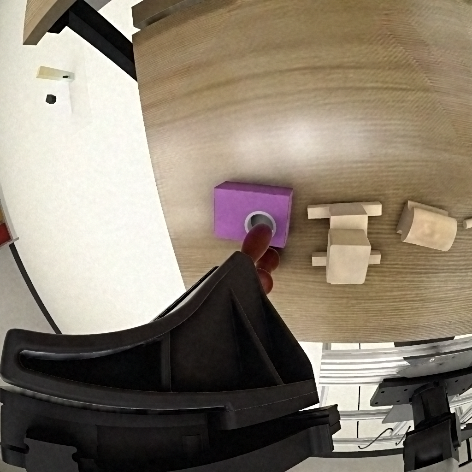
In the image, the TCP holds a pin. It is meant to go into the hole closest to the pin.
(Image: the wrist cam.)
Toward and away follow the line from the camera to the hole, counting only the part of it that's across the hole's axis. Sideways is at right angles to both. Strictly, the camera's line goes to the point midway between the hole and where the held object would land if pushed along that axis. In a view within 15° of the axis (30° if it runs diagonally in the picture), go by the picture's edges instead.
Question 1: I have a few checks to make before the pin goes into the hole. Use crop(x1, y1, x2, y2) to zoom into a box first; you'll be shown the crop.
crop(220, 180, 320, 280)
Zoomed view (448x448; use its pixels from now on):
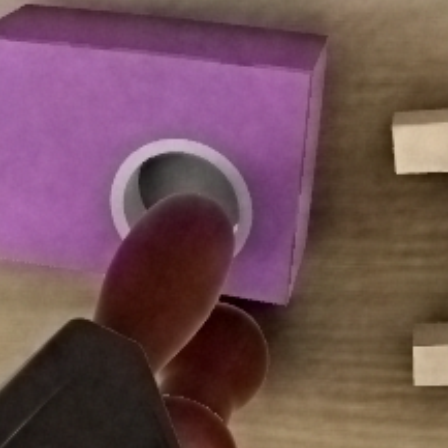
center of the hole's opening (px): (180, 208)
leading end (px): (191, 233)
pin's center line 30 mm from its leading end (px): (148, 308)

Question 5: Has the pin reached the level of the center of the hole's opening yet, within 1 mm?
no
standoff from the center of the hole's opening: 8.6 mm
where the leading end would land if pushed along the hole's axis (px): (201, 215)
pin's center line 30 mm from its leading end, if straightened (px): (149, 307)
